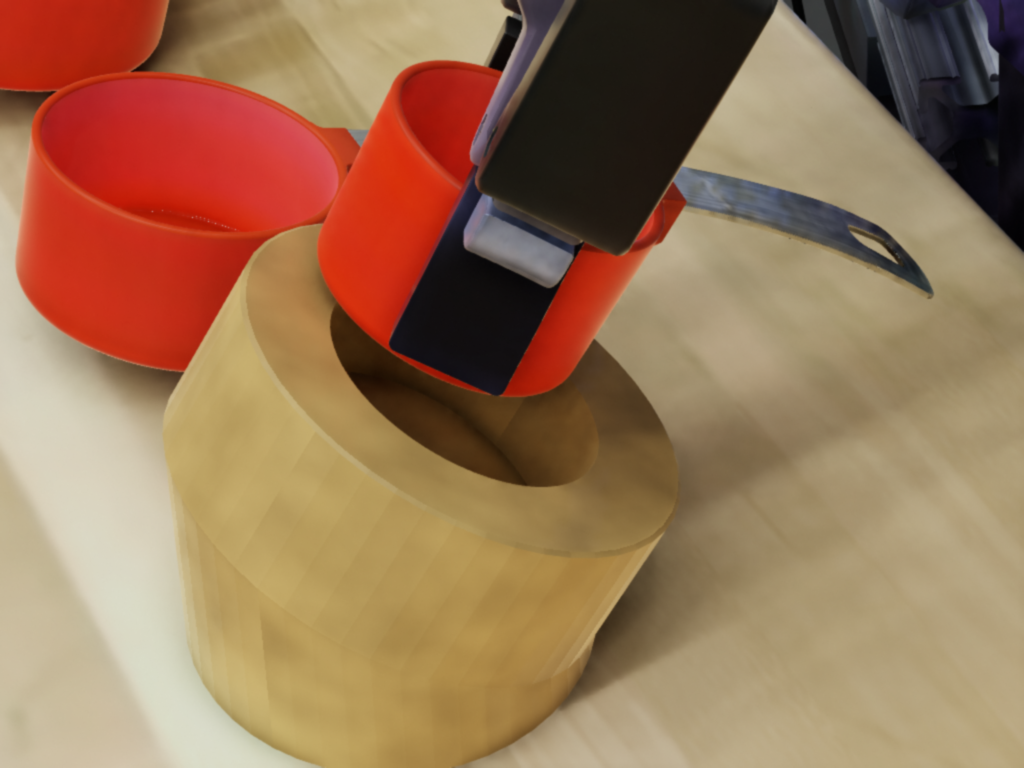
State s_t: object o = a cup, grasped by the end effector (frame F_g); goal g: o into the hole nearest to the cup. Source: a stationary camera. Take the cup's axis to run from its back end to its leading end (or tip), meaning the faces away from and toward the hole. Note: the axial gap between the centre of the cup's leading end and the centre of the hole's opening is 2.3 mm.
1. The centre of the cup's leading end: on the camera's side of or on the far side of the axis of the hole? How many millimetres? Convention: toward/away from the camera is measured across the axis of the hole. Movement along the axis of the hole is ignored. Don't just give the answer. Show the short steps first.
Leading end at (440, 310), hole at (465, 382)
Gap along the axis ≈ 2.3 mm
Pushed straight in, it lands at (434, 320)
Its miss has a component of 36.3 px away from the camera
Scale that way ≈ 2.77 px/mm
Offset = 36.3 / 2.77 = 13.1 mm
Final answer: Far side, 13.1 mm
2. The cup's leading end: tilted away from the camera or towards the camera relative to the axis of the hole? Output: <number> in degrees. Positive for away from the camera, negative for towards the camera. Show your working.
If it were straight, the cup would be seen about 61° from end-on
It's seen about 62° from end-on
Its back end leans 62 - 61 = 1° away from the camera, so its leading end points towards the camera
Final answer: -1
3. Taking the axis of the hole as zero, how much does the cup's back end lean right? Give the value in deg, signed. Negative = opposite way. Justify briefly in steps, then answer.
Leading end at (440, 310)
10 mm back along its center line: (465, 267)
If it were straight, that would be at (466, 267)
The difference has a component of 1.3 px left
At about 5.71 px/mm, that's 1.3 / 5.71 = 0.2 mm
Its back end leans asin(0.2 / 10) = 1° that way, so its leading end points right
Final answer: -1
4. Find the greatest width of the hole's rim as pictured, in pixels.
303 px
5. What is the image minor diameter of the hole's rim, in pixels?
147 px
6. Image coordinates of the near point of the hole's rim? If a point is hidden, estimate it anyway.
(426, 448)
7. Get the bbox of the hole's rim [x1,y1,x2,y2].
[330, 282, 598, 487]
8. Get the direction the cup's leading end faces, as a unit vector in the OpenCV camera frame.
[-0.45, 0.76, 0.47]
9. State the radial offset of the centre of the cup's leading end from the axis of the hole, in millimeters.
16.7 mm
